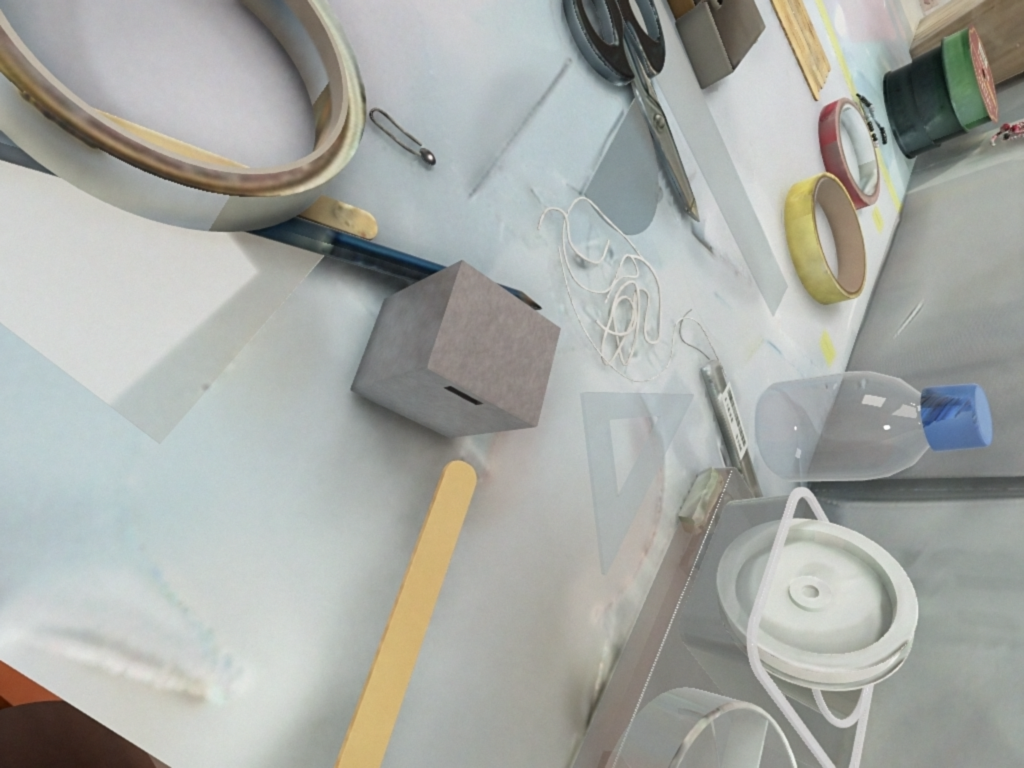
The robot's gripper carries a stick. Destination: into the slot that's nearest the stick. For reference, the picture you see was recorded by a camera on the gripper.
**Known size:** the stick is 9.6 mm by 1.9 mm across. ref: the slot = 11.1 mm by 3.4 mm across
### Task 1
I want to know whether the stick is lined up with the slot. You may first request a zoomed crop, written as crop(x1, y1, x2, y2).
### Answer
crop(350, 350, 630, 630)
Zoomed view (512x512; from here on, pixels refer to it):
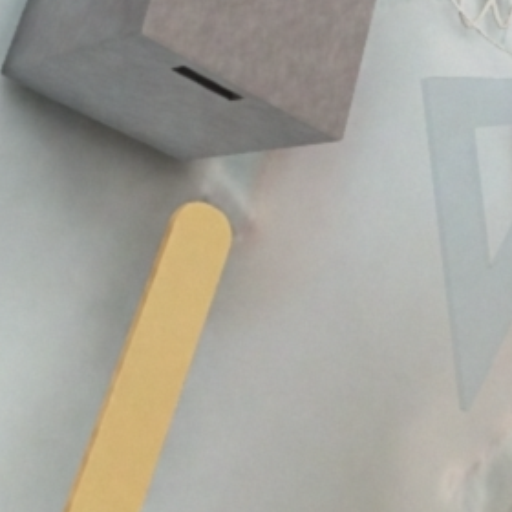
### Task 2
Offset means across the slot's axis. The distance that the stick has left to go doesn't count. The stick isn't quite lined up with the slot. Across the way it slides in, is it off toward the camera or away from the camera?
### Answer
away
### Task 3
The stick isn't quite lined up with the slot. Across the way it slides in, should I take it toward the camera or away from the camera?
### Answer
toward
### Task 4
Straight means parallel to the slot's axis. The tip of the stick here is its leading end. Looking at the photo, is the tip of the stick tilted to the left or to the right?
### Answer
To the right.
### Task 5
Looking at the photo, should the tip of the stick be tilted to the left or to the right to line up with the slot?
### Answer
To the left.
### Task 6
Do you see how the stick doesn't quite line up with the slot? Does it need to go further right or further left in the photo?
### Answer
It needs to go further left.
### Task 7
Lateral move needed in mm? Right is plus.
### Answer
-5 mm
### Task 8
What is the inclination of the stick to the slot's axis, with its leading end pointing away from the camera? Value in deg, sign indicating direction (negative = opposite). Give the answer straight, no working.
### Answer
1.4
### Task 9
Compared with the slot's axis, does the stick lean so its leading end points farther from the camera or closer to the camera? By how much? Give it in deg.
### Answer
1.4 degrees farther
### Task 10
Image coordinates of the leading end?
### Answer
(209, 206)
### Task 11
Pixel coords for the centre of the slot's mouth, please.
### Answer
(207, 83)
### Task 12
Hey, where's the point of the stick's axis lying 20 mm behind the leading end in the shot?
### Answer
(160, 345)
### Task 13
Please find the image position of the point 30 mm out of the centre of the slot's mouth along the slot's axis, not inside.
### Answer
(145, 294)
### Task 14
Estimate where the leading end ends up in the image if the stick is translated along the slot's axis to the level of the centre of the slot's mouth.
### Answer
(237, 108)
